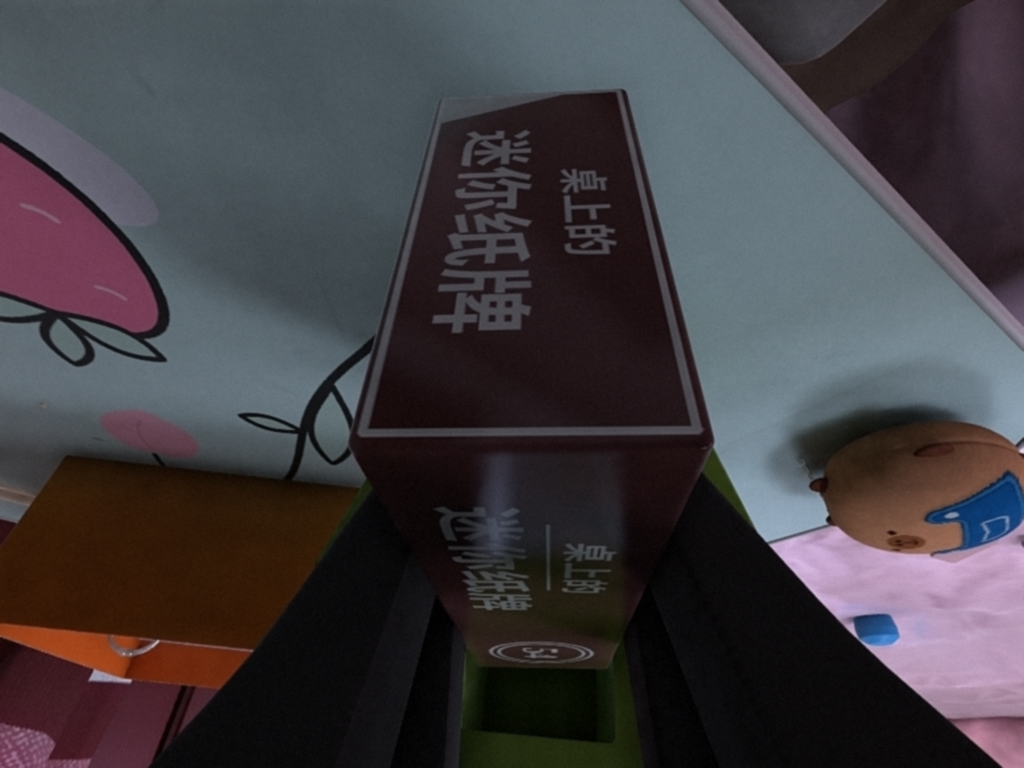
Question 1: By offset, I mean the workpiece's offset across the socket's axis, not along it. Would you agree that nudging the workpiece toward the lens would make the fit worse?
No
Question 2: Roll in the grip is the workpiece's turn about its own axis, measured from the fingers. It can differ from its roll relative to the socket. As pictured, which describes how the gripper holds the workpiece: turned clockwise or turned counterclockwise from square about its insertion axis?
It's held turned clockwise from square.
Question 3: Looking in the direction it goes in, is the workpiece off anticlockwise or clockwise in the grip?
clockwise
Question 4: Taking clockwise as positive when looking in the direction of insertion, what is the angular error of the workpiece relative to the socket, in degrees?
-3°
